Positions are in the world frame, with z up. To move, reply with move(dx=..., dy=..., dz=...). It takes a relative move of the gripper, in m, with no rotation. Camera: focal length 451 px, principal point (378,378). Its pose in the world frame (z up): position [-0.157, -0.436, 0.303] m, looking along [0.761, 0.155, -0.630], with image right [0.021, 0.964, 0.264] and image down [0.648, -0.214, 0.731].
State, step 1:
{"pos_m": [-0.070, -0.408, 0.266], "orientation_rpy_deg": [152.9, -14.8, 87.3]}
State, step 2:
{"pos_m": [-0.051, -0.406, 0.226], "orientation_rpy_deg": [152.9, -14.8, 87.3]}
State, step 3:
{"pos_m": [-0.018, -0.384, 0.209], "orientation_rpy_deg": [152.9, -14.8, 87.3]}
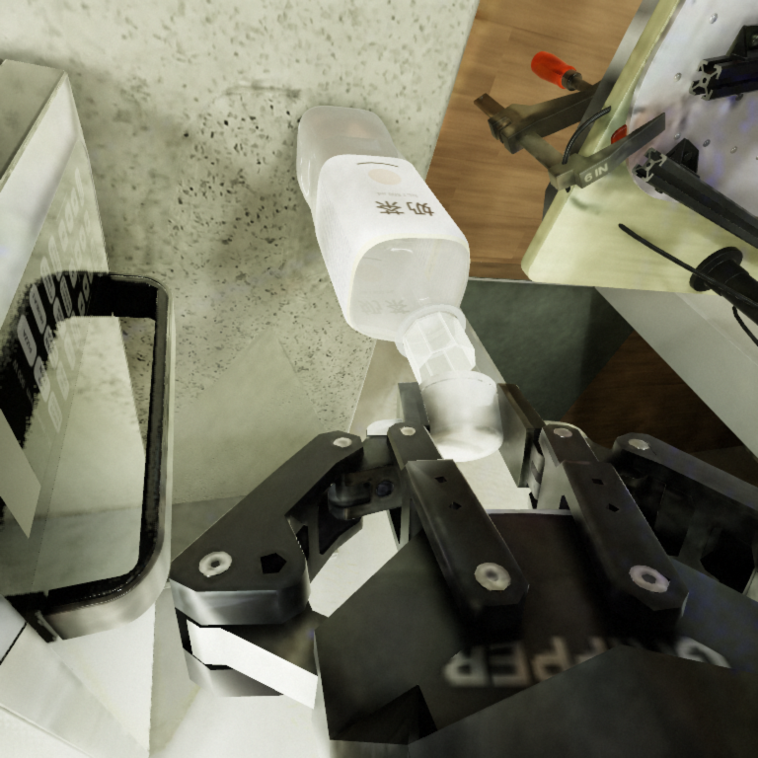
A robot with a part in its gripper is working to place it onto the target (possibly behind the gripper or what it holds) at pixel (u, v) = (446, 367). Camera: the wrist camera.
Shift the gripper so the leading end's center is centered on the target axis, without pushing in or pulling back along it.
move(dx=0.002, dy=0.002, dz=0.000)
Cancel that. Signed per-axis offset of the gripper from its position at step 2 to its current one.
[0.033, 0.022, -0.017]
